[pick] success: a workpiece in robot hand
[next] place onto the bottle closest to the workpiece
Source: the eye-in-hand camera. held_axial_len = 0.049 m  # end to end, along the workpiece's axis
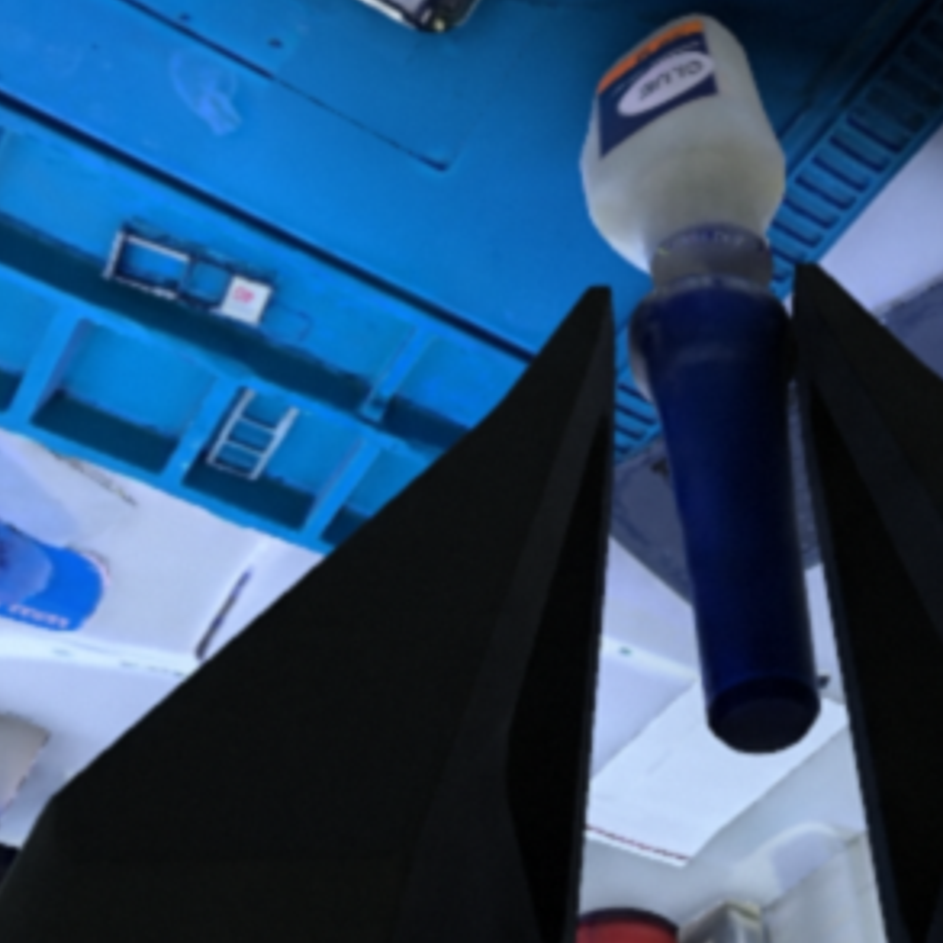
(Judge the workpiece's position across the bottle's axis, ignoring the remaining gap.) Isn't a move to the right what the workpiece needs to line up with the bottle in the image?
Yes
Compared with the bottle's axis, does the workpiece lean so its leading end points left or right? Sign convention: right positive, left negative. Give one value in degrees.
-1
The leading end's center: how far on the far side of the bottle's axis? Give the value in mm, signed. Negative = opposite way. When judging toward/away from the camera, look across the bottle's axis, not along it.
4.6
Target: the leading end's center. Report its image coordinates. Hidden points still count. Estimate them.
(709, 332)
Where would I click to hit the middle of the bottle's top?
(711, 272)
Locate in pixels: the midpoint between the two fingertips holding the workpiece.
(702, 309)
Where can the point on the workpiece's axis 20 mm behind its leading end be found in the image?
(727, 450)
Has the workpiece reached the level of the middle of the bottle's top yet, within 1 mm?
no
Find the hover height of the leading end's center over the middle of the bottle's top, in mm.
7.2
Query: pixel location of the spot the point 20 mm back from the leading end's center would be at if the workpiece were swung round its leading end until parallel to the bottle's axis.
(723, 450)
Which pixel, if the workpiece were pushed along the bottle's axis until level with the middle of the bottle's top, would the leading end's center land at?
(704, 299)
